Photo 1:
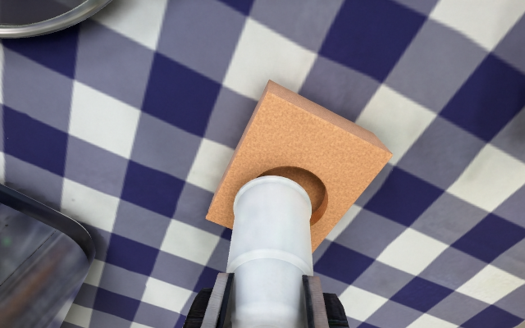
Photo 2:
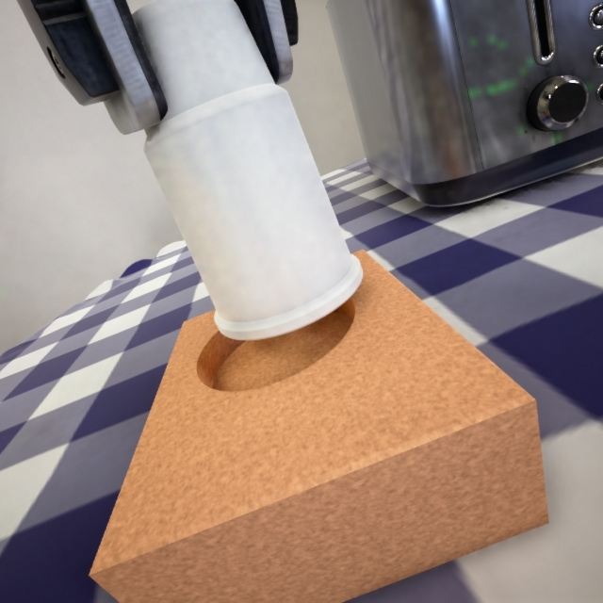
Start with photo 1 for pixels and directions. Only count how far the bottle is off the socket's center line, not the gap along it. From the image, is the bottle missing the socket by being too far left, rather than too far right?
Yes
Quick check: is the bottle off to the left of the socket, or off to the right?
It's off to the left.
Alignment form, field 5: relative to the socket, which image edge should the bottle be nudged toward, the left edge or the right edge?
Right edge
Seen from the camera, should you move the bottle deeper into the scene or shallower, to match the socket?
Deeper
